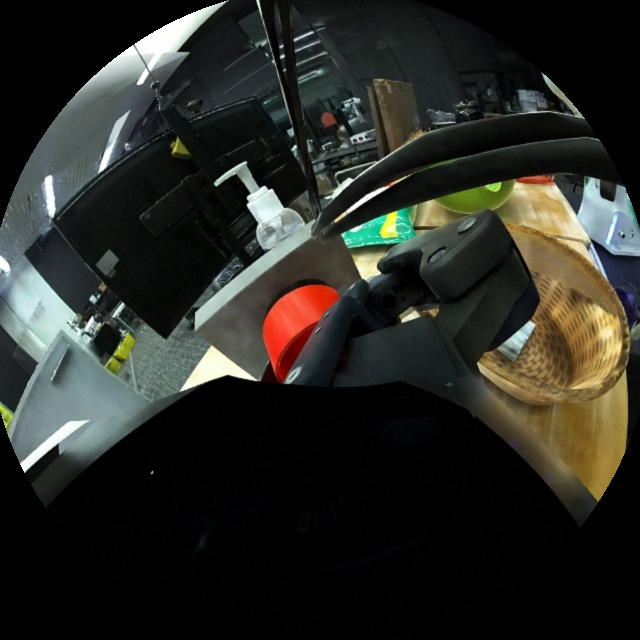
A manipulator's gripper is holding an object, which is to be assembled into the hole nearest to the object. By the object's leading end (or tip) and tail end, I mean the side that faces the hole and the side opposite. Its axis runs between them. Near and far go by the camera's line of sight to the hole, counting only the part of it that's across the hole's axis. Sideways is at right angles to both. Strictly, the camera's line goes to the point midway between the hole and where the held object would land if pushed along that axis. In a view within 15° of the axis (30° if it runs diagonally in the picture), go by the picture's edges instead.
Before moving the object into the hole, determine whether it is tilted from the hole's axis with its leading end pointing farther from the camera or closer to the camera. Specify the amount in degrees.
Closer, 6°
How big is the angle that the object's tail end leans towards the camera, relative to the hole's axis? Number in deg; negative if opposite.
-6
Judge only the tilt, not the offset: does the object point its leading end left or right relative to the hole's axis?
Right
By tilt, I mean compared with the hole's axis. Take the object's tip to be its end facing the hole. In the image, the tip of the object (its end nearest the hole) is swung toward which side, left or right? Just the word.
right
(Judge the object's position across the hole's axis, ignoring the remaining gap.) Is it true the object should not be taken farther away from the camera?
No
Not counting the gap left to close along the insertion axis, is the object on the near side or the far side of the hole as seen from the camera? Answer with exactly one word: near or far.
near
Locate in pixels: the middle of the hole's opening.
[304, 317]
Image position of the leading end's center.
[305, 322]
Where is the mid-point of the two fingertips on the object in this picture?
[315, 335]
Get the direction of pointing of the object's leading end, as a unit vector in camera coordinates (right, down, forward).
[-0.42, -0.59, 0.69]
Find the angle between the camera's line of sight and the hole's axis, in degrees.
38°
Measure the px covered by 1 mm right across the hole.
1.3
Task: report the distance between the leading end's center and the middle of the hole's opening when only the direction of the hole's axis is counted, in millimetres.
17.2 mm
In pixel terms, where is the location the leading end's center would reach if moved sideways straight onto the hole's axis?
[314, 329]
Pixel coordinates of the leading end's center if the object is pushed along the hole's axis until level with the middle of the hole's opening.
[296, 310]
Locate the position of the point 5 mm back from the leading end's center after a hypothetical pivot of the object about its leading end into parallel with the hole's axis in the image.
[308, 326]
